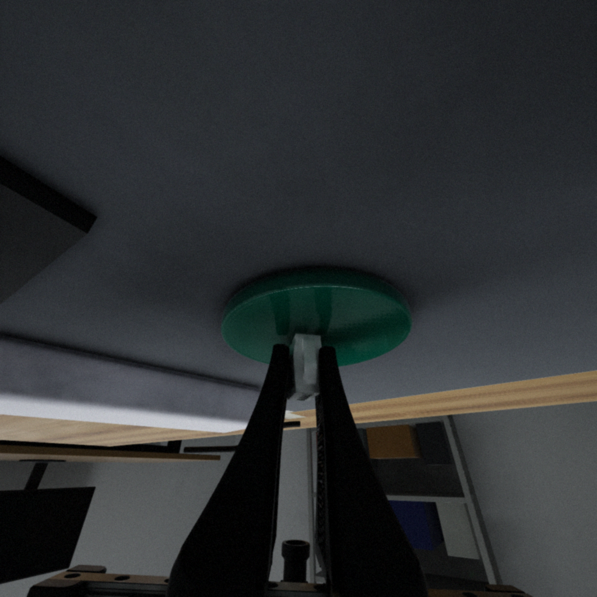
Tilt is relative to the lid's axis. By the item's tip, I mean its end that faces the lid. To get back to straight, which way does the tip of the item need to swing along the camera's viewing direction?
Away from the camera
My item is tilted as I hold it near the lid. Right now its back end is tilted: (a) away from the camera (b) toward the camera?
a
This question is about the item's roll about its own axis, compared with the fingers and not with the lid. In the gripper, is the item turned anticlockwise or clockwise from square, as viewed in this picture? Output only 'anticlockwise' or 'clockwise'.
clockwise
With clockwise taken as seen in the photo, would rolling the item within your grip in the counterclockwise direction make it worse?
No
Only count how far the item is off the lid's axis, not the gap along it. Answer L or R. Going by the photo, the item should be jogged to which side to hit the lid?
R
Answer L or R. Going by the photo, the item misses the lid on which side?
L
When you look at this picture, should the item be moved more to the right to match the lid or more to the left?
right
